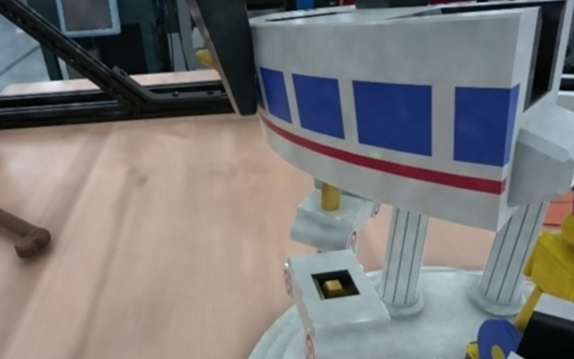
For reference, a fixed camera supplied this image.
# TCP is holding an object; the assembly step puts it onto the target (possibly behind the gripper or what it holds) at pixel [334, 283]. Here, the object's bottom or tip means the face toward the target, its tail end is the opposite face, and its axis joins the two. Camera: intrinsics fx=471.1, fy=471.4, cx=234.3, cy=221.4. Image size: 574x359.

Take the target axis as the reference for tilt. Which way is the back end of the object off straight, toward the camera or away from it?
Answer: Away from the camera, by 8°.
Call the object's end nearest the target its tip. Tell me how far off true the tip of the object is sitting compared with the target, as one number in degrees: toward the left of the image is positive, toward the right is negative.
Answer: -4°
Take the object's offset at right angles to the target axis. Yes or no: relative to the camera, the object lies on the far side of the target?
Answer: No
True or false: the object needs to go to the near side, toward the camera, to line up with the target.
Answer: False
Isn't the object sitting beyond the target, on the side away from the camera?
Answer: No
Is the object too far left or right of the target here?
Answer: right
